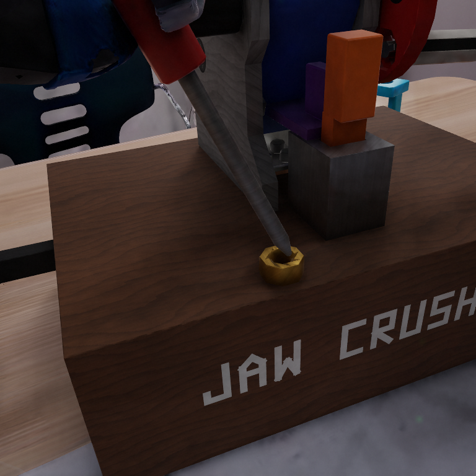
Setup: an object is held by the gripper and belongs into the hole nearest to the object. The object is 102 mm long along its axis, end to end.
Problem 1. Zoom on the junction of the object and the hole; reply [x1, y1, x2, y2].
[230, 200, 350, 320]
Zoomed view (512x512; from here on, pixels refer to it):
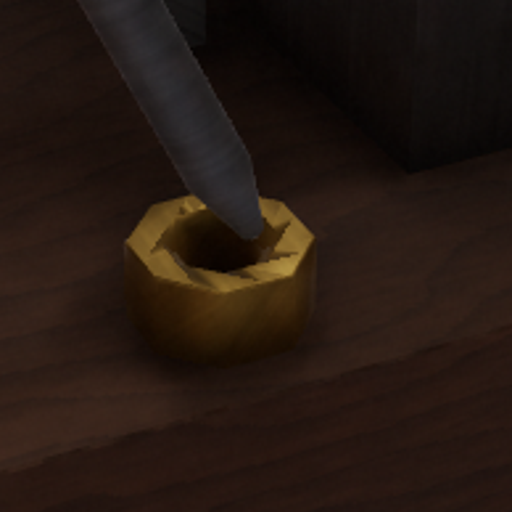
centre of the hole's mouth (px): (219, 238)
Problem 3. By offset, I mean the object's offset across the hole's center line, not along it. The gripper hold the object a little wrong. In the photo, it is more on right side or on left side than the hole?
Right side
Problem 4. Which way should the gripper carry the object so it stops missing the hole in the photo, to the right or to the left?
It should carry it to the left.
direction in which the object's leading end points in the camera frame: [0.48, 0.76, 0.44]
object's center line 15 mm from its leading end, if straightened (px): (255, 82)
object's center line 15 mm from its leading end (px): (177, 100)
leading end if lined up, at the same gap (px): (219, 210)
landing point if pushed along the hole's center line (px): (253, 262)
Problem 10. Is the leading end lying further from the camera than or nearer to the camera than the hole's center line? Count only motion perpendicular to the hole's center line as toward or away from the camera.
nearer
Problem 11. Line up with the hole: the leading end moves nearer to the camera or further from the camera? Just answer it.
further
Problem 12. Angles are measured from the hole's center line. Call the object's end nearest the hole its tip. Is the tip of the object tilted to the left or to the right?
The tip is tilted to the right.
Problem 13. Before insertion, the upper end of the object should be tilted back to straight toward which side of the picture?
Right
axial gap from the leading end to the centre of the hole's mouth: 2.9 mm
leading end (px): (254, 234)
